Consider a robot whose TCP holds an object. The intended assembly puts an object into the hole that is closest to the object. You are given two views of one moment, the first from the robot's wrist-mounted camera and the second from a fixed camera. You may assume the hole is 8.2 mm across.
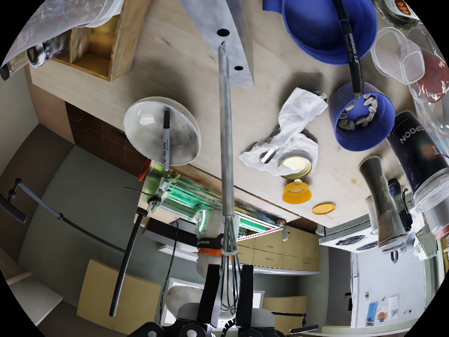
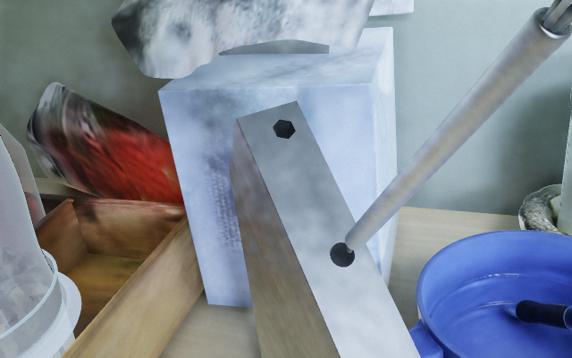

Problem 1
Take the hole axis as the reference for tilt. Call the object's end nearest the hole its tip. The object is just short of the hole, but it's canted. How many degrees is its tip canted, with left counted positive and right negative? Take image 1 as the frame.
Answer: +3°

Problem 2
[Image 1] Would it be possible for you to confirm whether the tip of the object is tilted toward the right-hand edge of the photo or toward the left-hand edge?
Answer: It is tilted toward the left-hand edge.

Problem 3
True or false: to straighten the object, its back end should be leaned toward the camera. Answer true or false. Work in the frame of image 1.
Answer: false
